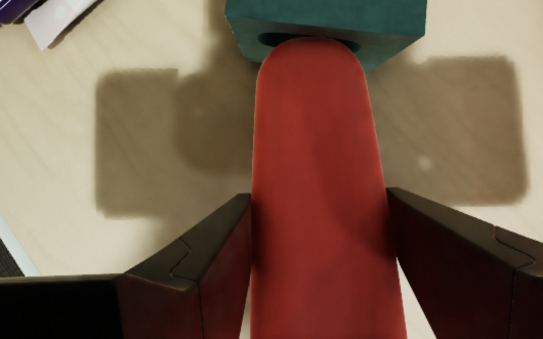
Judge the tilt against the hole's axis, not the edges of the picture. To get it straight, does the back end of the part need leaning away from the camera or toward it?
Away from the camera
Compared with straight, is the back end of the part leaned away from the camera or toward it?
Toward the camera
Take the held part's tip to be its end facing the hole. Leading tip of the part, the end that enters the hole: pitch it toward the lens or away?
Toward the lens
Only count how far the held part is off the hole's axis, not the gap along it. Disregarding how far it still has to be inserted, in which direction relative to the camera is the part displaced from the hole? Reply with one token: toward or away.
toward
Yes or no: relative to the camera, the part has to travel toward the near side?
No
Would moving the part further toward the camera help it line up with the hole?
No
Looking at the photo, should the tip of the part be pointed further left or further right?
It should be pointed further right.
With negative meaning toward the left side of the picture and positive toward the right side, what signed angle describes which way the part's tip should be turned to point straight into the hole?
+9°
